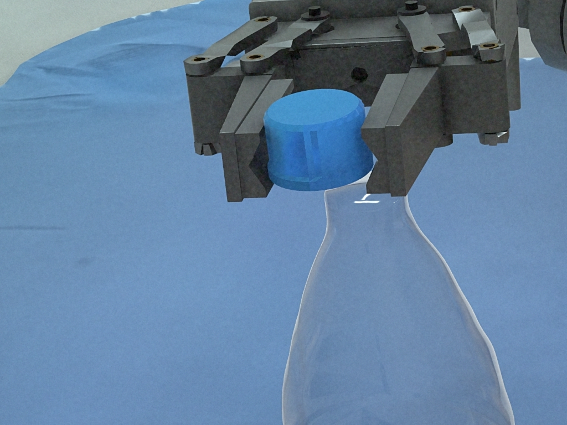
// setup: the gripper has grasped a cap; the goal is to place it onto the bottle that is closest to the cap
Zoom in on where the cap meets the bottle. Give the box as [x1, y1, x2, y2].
[130, 0, 440, 310]
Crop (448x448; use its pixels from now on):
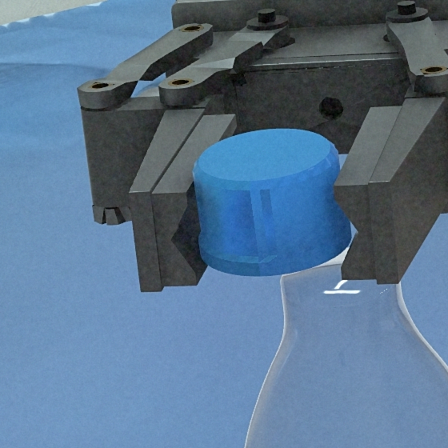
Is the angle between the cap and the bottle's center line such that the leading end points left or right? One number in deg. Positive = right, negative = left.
-1
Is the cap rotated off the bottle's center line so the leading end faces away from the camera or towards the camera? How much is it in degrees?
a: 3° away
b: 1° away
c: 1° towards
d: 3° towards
d
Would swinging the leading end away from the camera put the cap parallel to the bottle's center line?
yes
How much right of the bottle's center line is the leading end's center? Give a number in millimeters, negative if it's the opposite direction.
-13
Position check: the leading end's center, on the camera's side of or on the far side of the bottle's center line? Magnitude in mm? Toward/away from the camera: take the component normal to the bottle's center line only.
3 mm to the camera's side
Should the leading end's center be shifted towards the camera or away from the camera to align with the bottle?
away
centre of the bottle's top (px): (339, 275)
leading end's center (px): (275, 243)
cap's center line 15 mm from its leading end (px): (267, 179)
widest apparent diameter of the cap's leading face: 152 px
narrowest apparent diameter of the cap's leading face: 61 px
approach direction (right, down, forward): [0.14, 0.87, 0.47]
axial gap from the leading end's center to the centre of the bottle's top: 11 mm
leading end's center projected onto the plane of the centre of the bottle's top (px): (282, 289)
